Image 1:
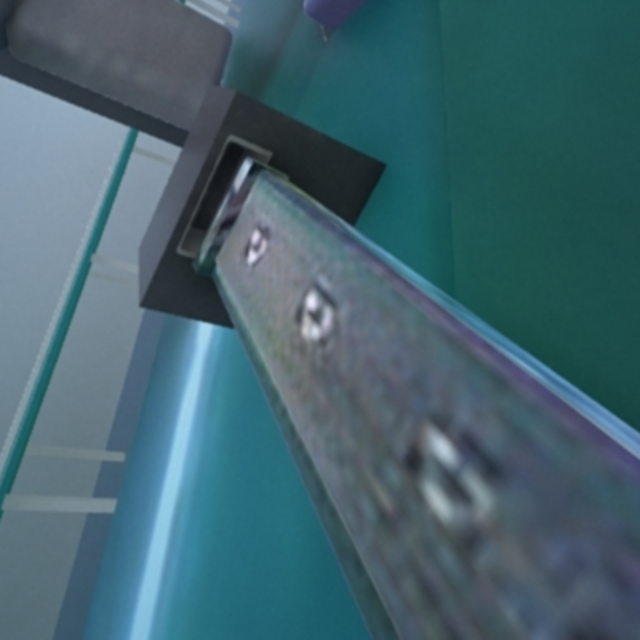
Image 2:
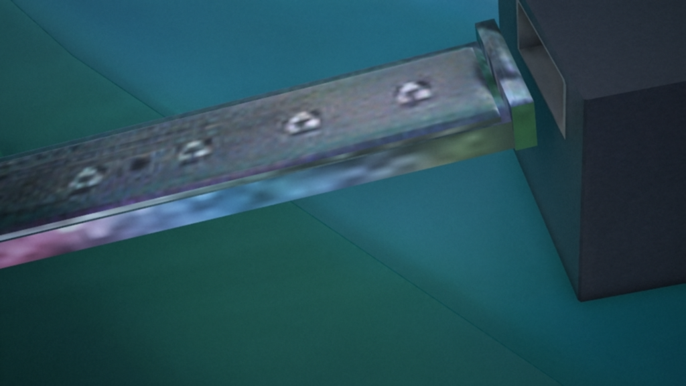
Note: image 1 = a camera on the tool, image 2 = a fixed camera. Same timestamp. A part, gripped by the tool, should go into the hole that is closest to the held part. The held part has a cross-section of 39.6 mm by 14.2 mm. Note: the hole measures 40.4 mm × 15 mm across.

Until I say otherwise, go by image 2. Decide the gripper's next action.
Tilt the part's back end 3° up in the image, pivoting on its leading end. Move the part 2 mm up in the image and 4 mm towards the camera. Then push it straight in.
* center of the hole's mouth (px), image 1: [223, 203]
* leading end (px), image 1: [236, 218]
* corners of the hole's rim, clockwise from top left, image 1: [229, 139], [268, 157], [218, 260], [179, 248]
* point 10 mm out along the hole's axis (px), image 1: [230, 214]
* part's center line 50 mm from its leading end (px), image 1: [310, 316]
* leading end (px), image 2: [514, 77]
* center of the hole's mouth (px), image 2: [539, 63]
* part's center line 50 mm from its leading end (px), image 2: [327, 122]
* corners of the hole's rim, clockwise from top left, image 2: [517, 0], [563, 80], [562, 133], [519, 49]
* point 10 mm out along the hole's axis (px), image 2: [500, 71]
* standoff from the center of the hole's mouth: 6 mm
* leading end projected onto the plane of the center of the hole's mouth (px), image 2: [537, 73]
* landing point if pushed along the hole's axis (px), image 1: [232, 211]
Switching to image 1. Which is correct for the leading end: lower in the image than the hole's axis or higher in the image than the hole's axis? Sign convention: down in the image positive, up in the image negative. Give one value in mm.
+3
